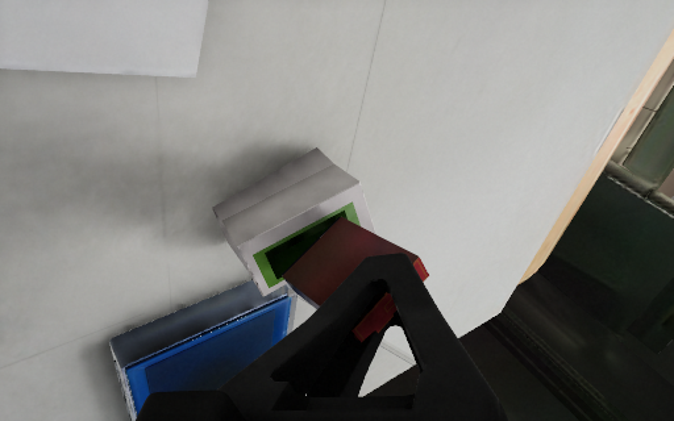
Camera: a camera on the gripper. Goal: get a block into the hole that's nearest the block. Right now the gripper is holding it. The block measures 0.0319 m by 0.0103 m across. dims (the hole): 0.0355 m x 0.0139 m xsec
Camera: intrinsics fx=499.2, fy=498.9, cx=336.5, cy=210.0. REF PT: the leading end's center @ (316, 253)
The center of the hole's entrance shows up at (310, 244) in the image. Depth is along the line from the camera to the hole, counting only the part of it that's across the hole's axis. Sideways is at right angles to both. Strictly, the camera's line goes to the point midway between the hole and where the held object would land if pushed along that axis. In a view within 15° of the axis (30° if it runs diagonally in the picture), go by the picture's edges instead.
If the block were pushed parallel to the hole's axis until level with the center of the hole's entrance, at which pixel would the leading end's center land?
(309, 244)

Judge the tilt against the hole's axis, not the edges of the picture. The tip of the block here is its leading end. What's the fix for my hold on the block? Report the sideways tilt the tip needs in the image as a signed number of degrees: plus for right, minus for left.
10°

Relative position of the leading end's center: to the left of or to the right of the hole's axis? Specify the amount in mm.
0 mm

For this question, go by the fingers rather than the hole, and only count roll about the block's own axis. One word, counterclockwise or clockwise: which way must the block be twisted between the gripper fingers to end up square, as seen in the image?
clockwise

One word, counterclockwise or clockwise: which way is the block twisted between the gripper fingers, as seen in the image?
counterclockwise

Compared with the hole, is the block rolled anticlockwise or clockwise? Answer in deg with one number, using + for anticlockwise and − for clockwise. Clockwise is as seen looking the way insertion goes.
12

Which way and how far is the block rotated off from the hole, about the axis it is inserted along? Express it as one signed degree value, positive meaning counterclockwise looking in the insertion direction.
+12°
